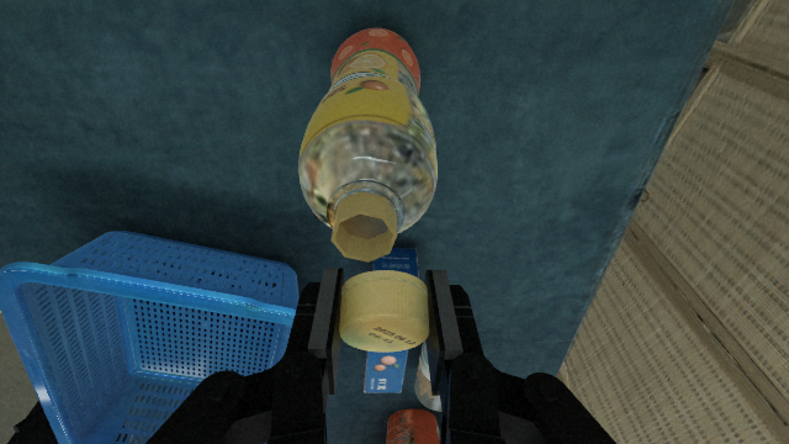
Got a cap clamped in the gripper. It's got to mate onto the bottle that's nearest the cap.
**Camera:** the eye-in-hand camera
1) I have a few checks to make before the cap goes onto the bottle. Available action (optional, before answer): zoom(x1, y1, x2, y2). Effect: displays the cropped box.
zoom(260, 190, 490, 420)
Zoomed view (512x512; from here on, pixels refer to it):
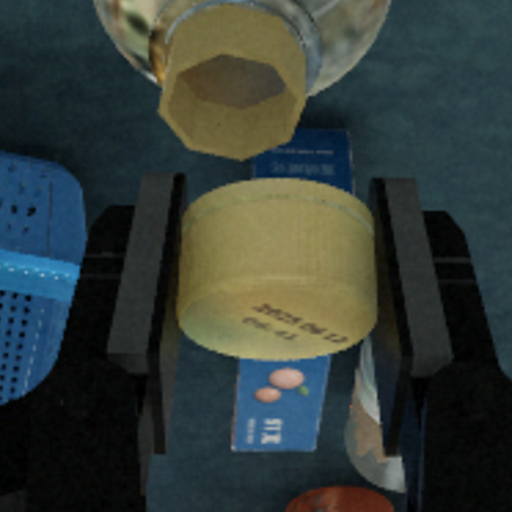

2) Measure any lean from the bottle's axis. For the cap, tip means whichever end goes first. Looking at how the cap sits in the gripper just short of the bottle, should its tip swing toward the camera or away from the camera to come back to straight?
Its tip should swing 15° away from the camera.

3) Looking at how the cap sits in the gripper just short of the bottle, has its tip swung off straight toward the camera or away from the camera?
Its tip has swung 15° toward the camera.

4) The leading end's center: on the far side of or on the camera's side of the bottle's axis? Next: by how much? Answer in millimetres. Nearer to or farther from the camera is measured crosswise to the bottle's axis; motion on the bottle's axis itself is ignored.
9.1 mm to the far side

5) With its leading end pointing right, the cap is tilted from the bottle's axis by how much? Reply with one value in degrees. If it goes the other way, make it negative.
-1

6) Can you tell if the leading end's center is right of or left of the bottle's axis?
right
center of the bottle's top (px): (231, 106)
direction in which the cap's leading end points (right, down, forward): [-0.01, -0.79, 0.62]
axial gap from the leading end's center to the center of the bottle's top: 19.1 mm
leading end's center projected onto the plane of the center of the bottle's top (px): (278, 147)
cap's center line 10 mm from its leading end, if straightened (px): (277, 275)
